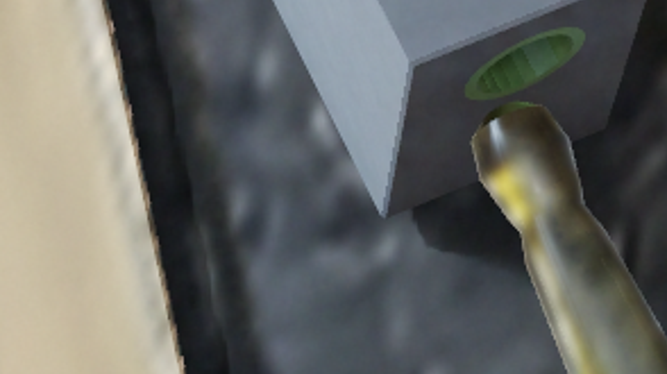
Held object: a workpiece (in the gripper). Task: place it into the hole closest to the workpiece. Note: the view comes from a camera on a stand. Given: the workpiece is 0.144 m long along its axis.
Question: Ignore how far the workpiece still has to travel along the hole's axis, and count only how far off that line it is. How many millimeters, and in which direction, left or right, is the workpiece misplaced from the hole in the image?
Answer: 4.7 mm, left

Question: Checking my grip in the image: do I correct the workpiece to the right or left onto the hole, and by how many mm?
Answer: Right, 4.7 mm

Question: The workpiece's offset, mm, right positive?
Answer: -4.7 mm

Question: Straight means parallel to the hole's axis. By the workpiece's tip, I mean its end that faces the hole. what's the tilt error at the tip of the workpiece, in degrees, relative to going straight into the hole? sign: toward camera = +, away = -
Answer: +3°

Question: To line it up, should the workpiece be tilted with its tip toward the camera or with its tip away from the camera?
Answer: Tilt it 3° with its tip away from the camera.

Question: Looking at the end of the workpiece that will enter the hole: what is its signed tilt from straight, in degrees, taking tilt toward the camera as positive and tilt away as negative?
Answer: 3°

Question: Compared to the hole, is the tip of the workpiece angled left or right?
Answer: Right.

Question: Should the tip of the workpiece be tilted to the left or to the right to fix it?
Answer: The tip should be tilted to the left.
